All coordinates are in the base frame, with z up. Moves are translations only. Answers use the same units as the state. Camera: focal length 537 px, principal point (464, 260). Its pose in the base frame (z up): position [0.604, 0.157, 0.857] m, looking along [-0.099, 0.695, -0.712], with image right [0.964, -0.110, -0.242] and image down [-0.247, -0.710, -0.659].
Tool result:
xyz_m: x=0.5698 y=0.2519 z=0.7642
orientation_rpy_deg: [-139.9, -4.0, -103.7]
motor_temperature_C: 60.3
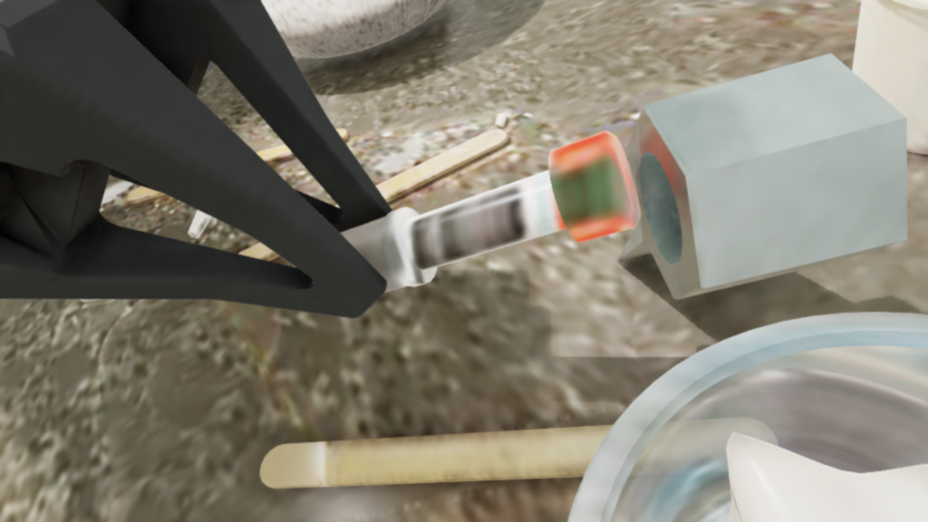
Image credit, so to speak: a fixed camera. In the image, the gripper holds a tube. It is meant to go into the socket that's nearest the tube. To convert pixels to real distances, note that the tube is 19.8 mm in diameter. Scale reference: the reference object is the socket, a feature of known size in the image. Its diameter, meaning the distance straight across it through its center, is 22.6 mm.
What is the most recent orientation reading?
[-139.9, -4.0, -103.7]
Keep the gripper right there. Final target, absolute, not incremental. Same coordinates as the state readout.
x=0.5698 y=0.2519 z=0.7642
